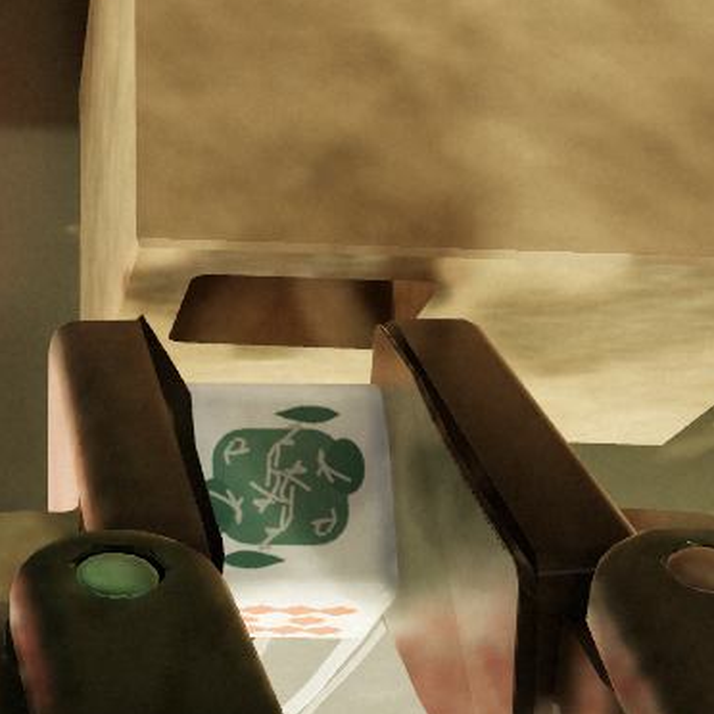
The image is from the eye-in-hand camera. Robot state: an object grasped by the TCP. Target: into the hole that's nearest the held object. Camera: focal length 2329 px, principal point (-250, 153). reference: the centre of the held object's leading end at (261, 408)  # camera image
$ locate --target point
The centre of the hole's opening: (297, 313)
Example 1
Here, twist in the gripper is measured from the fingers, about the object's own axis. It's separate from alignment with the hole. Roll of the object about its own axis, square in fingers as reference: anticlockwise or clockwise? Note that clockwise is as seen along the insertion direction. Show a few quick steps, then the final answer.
Across its leading end, its midline runs from (153, 407) to (370, 409)
Square in the fingers, that would run from (154, 405) to (369, 410)
So it's rolled about 4° anticlockwise
=> Anticlockwise
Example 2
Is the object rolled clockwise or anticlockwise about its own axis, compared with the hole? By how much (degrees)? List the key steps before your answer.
Across its leading end, its midline runs from (153, 407) to (370, 409)
Matched to the hole, that would run from (154, 406) to (369, 410)
So it's rolled about 2° anticlockwise
=> 2 deg anticlockwise
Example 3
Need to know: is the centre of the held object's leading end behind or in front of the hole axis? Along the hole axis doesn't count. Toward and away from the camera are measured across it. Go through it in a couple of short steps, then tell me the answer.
Leading end at (261, 408), hole at (297, 313)
Gap along the axis ≈ 6.6 mm
Pushed straight in, it lands at (259, 323)
Its miss has a component of 9.8 px away from the viewer
Scale that way ≈ 3.86 px/mm
Offset = 9.8 / 3.86 = 2.5 mm
=> Behind
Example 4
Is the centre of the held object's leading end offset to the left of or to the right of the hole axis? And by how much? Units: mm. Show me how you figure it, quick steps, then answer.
Leading end at (261, 408), hole at (297, 313)
Gap along the axis ≈ 6.6 mm
Pushed straight in, it lands at (259, 323)
Its miss has a component of 38.1 px to the left
Scale that way ≈ 13.59 px/mm
Offset = 38.1 / 13.59 = 2.8 mm
=> 2.8 mm left
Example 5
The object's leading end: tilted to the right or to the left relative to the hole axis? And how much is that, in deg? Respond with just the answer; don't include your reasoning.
1 deg left
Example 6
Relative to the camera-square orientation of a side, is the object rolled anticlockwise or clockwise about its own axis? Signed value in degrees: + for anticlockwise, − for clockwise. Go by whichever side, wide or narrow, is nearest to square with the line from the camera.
-7
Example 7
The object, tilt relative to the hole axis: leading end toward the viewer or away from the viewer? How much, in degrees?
1 deg away
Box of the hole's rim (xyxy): [165, 273, 443, 350]
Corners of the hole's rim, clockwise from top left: (193, 273), (443, 282), (392, 350), (165, 342)
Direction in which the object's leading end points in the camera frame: [0.03, -0.93, 0.37]
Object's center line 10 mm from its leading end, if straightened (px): (265, 540)
